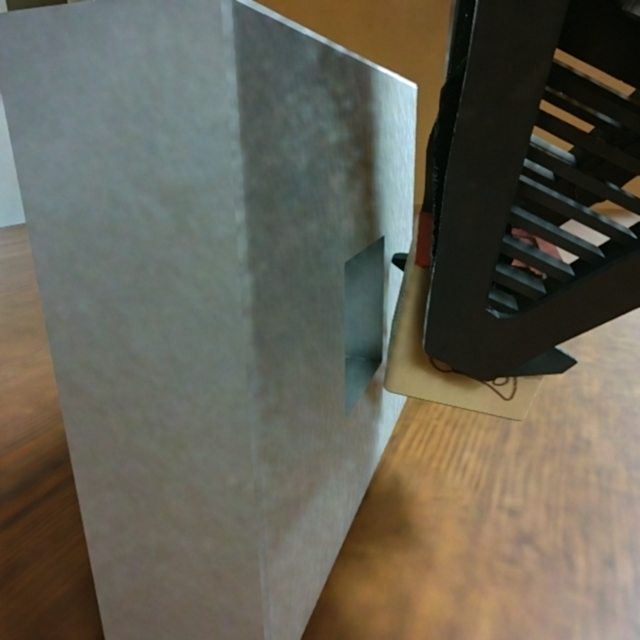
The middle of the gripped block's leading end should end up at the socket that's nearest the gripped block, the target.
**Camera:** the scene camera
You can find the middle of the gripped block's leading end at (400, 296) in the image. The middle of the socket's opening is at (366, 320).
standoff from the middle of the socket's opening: 6 mm

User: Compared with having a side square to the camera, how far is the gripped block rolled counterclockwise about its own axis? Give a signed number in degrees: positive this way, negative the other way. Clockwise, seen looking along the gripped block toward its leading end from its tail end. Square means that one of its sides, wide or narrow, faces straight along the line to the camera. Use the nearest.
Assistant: 27.6

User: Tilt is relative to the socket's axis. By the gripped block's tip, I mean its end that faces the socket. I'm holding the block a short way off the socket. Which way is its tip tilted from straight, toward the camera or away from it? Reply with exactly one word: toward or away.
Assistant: toward

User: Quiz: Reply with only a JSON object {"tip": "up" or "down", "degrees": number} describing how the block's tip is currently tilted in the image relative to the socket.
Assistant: {"tip": "up", "degrees": 7.2}

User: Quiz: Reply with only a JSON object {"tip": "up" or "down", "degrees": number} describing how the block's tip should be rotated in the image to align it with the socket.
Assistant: {"tip": "down", "degrees": 7.2}
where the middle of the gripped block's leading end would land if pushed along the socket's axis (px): (372, 294)

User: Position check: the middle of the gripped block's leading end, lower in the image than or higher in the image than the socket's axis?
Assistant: higher

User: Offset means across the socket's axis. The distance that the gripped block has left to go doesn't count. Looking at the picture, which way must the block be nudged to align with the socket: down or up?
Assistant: Down

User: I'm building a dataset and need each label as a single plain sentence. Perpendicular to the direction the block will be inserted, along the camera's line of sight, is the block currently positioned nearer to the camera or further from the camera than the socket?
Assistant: It is positioned further from the camera.

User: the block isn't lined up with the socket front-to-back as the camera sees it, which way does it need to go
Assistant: forward, toward the camera

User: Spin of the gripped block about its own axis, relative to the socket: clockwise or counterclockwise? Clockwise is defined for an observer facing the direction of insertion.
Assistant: counterclockwise

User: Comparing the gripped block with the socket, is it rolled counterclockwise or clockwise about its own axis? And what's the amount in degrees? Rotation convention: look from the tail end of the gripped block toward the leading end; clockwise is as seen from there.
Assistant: 11.1 degrees counterclockwise
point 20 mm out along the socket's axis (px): (462, 329)
